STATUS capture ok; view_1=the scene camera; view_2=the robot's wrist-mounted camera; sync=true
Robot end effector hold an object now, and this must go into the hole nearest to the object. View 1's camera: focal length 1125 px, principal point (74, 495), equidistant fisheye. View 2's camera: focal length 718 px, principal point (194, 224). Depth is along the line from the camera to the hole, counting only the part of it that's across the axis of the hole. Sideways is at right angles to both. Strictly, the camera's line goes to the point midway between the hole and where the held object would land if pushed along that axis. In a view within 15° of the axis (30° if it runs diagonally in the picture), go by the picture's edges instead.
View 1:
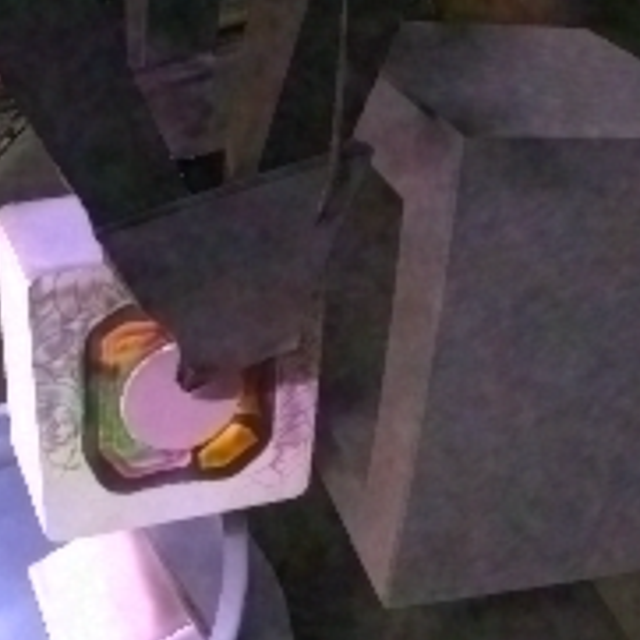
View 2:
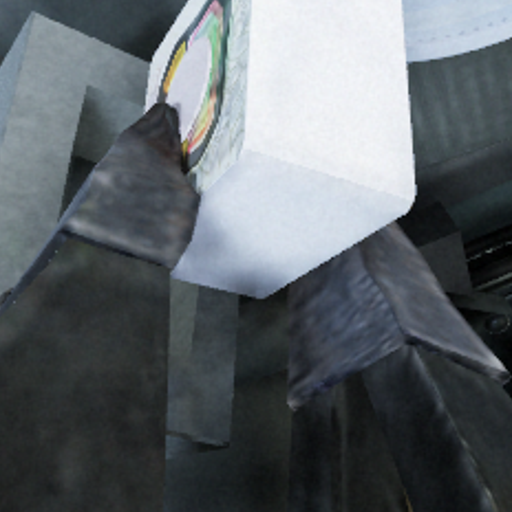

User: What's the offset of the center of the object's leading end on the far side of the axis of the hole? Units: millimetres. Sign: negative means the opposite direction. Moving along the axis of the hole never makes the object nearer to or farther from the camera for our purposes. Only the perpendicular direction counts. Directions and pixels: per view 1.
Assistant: 10.5

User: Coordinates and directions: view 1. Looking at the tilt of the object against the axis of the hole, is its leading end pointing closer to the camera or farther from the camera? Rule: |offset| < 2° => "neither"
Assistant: farther

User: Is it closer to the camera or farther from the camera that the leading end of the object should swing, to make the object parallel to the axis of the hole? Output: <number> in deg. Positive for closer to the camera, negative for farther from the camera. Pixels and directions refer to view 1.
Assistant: 5

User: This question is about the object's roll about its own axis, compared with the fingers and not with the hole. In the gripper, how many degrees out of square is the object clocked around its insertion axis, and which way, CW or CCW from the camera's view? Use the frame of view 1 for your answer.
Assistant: 4° CCW

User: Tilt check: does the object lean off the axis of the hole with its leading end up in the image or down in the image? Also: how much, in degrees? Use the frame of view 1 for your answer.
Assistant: 4° up

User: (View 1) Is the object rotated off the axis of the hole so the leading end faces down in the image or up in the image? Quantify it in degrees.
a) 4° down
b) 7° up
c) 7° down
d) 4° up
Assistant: d

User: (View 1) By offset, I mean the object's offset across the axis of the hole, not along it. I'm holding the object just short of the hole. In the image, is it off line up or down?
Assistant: down
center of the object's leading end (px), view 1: (286, 334)
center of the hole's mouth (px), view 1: (352, 309)
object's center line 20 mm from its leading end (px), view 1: (145, 356)
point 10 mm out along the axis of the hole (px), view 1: (277, 315)
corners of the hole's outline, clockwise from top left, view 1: (333, 125), (405, 201), (365, 495), (310, 392)
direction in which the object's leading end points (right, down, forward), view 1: [0.97, -0.18, 0.16]
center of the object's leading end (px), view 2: (201, 176)
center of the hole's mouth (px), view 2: (136, 216)
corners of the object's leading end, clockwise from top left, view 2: (151, 60), (264, 99), (257, 302), (124, 270)
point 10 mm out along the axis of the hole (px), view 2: (166, 192)
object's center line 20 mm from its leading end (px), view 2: (262, 113)
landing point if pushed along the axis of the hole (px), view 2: (183, 190)
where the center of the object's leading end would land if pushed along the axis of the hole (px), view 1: (328, 331)
